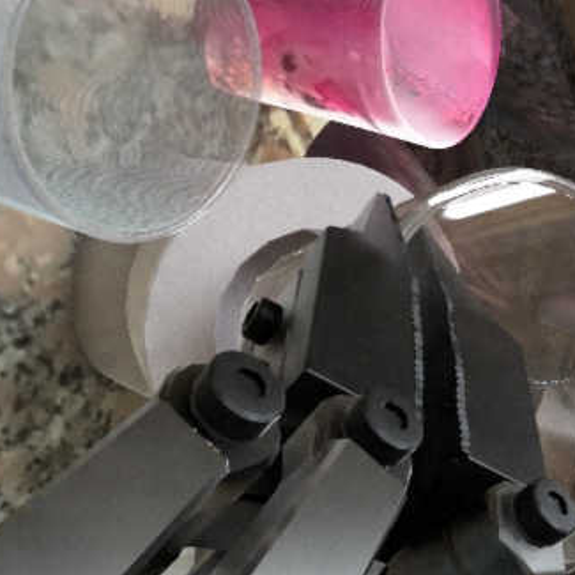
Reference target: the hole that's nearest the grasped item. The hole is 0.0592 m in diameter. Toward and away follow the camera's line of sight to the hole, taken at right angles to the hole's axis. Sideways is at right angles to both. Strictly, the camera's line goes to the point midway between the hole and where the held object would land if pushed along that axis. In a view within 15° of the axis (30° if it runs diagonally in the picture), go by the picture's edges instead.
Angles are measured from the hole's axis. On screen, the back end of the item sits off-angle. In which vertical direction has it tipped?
Up
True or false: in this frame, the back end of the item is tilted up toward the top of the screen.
True
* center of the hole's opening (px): (316, 332)
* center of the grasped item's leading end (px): (322, 337)
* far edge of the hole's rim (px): (398, 374)
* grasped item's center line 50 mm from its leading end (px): (408, 350)
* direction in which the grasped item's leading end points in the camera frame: [-0.38, 0.00, 0.93]
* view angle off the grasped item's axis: 22°
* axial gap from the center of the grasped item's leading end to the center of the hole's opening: 4 mm
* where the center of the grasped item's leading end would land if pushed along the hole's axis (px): (316, 334)
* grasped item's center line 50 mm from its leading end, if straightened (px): (400, 378)
